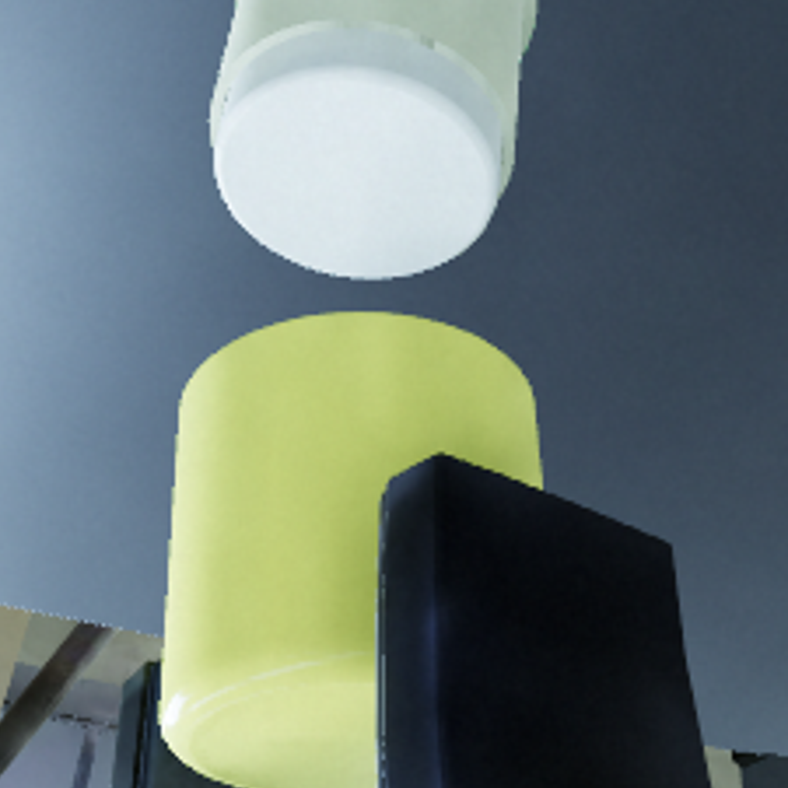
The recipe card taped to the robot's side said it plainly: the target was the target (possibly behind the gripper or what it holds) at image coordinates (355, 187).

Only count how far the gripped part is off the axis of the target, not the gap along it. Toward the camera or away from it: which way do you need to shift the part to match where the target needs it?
Toward
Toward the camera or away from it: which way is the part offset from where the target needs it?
Away
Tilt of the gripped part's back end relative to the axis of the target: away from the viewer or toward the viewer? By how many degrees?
away, 0.5°
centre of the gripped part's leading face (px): (357, 420)
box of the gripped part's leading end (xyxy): [180, 310, 532, 507]
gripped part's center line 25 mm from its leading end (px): (362, 692)
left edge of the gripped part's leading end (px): (180, 413)
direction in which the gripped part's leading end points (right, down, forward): [-0.03, -0.84, 0.54]
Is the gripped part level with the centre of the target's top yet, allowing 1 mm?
no
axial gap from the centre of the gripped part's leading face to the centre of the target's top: 15.7 mm
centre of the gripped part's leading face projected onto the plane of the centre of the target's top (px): (376, 285)
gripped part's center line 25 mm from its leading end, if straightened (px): (321, 687)
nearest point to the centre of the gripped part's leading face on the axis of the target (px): (332, 328)
